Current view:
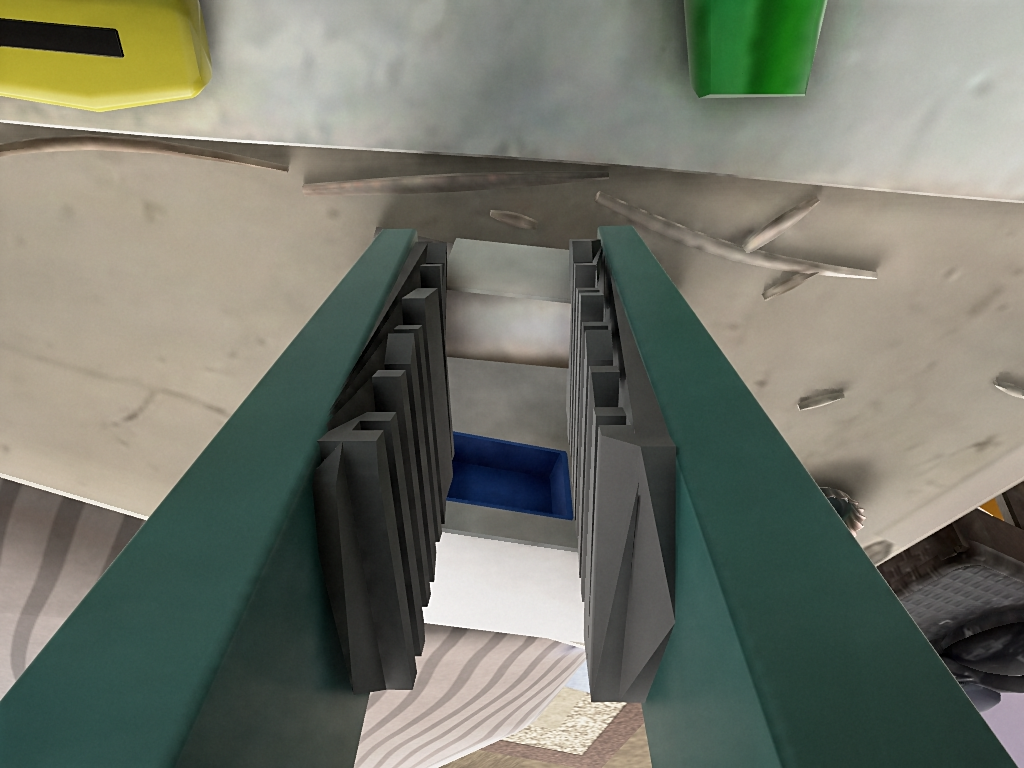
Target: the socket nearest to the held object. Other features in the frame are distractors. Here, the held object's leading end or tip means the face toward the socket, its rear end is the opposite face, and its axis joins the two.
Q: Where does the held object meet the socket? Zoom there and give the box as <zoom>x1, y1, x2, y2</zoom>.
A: <zoom>320, 210, 680, 570</zoom>
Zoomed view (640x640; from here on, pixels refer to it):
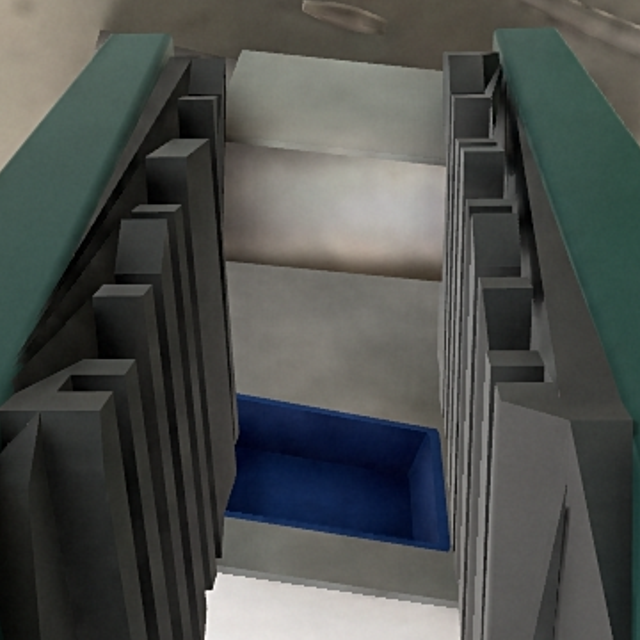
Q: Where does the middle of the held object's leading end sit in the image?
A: [344, 223]
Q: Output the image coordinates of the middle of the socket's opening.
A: [323, 467]
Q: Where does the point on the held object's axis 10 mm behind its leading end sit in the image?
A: [345, 104]
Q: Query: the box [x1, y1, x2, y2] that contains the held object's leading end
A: [202, 167, 477, 286]
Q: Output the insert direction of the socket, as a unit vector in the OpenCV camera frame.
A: [-0.26, 0.72, 0.64]
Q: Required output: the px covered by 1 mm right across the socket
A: 11.7
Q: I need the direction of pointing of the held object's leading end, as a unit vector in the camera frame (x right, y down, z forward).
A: [-0.01, 0.73, 0.68]
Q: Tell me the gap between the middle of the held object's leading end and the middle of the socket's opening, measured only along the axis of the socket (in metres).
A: 0.0256 m
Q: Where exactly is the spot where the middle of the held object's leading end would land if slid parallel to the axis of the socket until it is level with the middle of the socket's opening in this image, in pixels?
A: [265, 456]
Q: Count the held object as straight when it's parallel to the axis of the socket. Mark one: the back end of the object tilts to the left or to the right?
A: left
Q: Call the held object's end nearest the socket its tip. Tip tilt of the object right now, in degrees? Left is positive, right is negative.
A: -14.0°
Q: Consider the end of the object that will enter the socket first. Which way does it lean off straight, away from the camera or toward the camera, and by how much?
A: Away from the camera, 5.1°
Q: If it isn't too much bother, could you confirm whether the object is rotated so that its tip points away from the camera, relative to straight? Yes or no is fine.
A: Yes
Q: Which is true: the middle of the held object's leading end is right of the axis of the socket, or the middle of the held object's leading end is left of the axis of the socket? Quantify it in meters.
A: Left, 0.0050 m
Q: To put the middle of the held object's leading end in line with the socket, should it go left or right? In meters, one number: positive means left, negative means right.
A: -0.0050
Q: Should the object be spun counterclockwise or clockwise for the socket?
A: Counterclockwise
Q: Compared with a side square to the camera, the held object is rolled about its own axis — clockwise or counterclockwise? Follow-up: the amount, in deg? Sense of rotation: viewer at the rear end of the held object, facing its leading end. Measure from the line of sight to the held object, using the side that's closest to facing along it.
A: Clockwise, 7.5°
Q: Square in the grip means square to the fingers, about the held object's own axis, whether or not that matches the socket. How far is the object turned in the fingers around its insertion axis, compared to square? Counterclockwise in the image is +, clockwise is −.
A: -7.6°
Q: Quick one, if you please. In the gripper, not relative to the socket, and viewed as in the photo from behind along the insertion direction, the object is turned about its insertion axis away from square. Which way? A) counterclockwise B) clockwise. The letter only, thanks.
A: B
